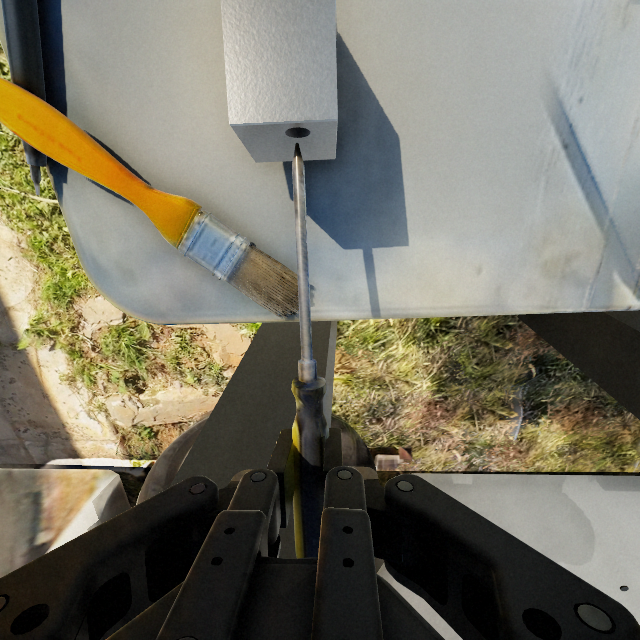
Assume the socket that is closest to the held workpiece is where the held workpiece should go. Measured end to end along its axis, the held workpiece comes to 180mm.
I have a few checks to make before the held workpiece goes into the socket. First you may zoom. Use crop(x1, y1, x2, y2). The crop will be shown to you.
crop(230, 100, 340, 210)
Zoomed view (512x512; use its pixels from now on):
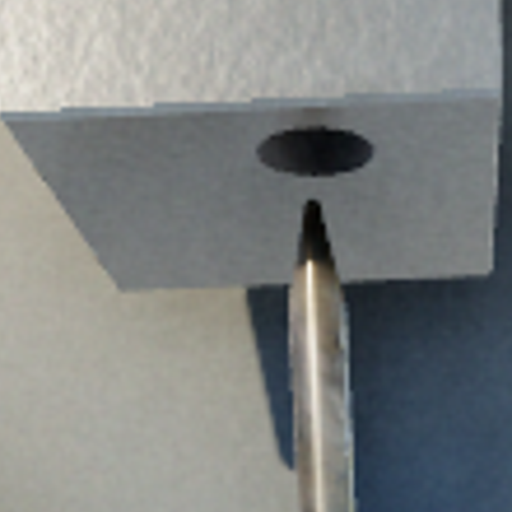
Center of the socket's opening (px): (315, 152)
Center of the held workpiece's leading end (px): (312, 201)
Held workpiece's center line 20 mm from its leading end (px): (322, 460)
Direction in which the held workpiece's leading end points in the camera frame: [-0.03, -0.99, -0.17]
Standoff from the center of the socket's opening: 2 mm
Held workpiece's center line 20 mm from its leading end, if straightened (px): (323, 459)
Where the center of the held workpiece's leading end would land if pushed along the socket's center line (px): (311, 180)
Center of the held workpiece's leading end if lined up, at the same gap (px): (316, 174)
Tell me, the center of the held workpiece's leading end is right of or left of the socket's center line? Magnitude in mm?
0 mm
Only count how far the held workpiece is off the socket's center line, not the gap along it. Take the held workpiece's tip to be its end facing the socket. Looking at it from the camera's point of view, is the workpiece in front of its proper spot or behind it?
behind
